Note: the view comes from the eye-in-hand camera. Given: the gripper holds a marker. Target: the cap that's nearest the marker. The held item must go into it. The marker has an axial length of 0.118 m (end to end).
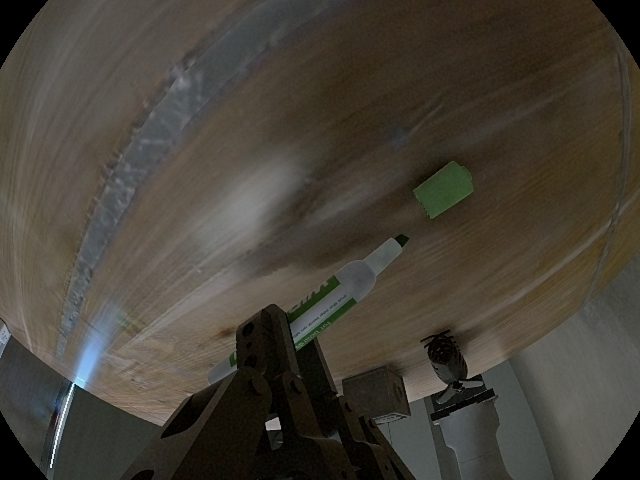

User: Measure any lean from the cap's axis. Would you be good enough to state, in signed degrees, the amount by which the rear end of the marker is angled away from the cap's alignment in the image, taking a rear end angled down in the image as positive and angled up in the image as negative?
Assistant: +8°
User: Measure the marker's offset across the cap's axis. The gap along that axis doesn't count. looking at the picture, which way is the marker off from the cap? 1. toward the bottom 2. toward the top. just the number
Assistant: 1
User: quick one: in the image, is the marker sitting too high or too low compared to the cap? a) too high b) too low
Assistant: b
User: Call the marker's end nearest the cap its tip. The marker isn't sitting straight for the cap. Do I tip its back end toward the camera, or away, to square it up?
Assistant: Away
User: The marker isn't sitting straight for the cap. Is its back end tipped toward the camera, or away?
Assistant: Toward
